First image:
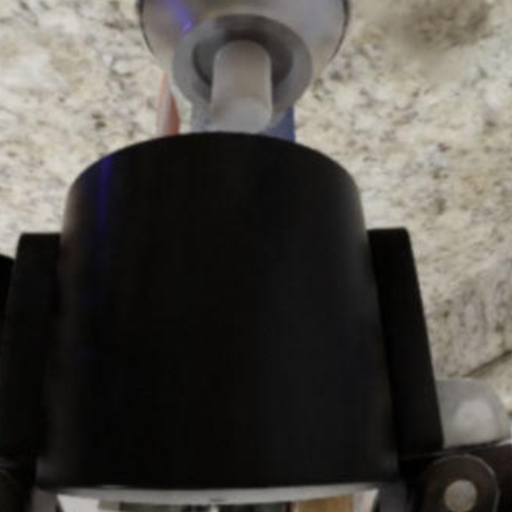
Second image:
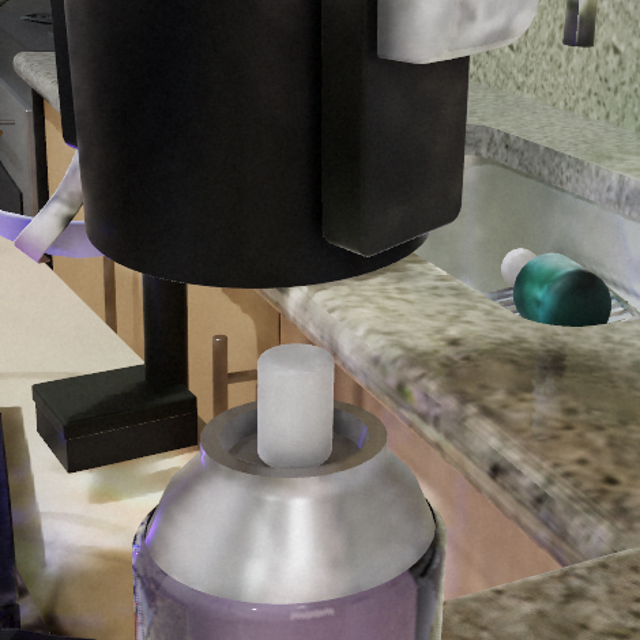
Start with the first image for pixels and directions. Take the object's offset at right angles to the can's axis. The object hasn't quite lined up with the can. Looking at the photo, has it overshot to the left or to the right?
It has overshot to the left.
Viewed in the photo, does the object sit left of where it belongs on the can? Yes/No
Yes
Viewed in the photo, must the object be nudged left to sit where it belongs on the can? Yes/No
No
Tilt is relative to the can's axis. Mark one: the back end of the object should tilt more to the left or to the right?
left
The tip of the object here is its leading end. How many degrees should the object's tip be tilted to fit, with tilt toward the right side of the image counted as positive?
4°
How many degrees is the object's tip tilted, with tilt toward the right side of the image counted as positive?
-4°
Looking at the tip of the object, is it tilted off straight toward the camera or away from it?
Toward
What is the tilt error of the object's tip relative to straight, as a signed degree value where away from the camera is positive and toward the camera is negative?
-6°
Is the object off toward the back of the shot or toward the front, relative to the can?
Toward the back
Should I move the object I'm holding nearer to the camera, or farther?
I should move it nearer.
